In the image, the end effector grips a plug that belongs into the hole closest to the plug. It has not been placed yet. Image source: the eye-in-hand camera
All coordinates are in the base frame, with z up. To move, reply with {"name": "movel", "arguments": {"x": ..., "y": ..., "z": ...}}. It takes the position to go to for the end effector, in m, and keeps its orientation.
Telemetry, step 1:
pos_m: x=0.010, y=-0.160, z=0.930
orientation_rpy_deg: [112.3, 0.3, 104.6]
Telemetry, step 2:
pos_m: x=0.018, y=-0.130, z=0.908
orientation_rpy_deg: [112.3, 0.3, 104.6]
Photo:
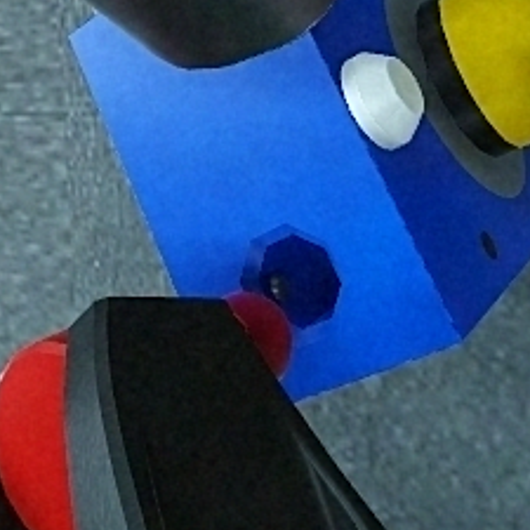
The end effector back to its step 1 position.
{"name": "movel", "arguments": {"x": 0.010, "y": -0.160, "z": 0.930}}
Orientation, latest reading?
[112.3, 0.3, 104.6]
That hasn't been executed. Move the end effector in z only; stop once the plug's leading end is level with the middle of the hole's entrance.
{"name": "movel", "arguments": {"x": 0.018, "y": -0.130, "z": 0.890}}
